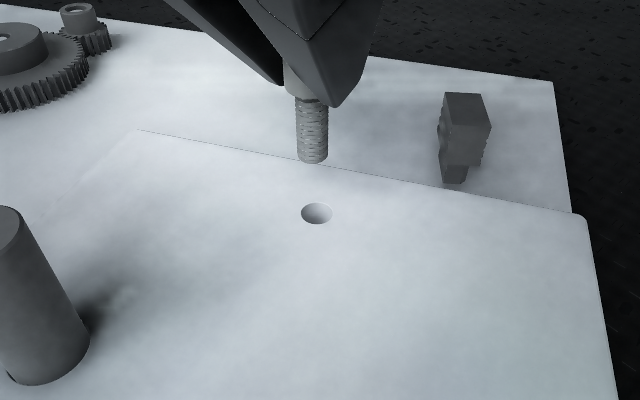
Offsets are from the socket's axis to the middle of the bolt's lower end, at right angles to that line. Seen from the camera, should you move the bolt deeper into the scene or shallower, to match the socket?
Shallower
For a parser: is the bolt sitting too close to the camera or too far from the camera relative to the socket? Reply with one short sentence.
It is too far from the camera.
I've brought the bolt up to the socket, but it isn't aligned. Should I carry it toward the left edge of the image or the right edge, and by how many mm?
The right edge, 1.3 mm
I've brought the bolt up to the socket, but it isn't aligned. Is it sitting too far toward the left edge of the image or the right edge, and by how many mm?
The left edge, 1.3 mm
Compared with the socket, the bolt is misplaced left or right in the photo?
Left
